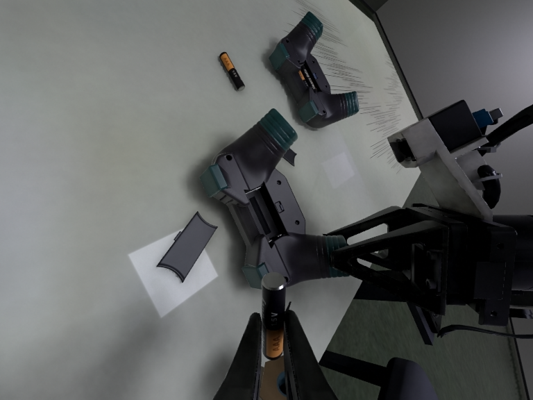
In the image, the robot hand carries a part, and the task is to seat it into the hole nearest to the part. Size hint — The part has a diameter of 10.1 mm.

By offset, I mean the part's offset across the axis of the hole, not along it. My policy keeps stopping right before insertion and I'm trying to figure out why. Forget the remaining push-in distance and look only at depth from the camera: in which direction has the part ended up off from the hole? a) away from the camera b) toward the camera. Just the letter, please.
b
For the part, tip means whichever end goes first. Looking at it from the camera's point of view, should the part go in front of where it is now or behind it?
behind
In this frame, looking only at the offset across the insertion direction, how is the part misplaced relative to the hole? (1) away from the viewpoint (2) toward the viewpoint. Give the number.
2
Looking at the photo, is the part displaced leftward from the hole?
Yes
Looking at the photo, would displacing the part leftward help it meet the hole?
No
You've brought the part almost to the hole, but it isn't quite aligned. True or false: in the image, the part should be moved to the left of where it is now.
False
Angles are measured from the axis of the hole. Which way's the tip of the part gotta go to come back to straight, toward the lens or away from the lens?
Away
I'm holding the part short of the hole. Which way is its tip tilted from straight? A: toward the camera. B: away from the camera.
A
